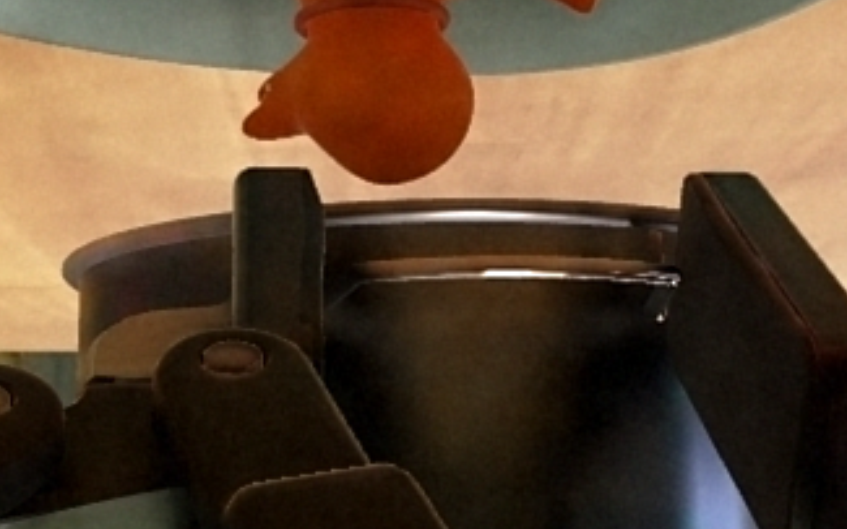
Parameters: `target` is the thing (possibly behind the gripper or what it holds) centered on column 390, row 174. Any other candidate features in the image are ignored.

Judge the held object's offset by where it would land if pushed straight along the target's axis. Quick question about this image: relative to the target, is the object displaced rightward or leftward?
It's displaced rightward.

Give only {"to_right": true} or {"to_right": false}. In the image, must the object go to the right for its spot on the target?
{"to_right": false}

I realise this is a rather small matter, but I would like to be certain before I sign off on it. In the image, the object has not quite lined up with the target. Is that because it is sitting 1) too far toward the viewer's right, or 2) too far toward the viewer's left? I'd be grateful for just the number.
1
